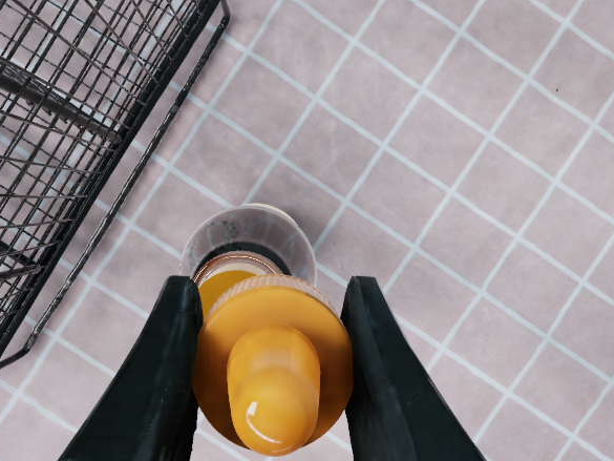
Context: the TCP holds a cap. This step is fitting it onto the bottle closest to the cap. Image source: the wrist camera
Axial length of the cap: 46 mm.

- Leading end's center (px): [272, 346]
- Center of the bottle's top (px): [235, 317]
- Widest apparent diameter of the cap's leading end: 148 px
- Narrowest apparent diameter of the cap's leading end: 144 px
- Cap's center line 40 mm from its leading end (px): [273, 408]
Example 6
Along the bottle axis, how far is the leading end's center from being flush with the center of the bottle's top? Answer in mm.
Hard to tell when looking along the axis: roughly 19 to 34 mm. A look from the side would settle it.
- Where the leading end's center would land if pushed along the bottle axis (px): [273, 317]
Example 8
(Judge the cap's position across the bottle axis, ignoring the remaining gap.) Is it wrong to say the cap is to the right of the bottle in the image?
No
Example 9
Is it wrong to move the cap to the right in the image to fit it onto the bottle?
Yes
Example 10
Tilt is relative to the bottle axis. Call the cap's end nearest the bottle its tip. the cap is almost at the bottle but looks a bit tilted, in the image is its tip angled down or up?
its tip is angled down.
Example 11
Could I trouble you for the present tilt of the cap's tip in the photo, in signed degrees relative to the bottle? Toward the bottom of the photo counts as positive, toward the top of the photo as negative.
+5°
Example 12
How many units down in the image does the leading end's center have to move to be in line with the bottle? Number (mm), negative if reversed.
-0.1
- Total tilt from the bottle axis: 5 deg
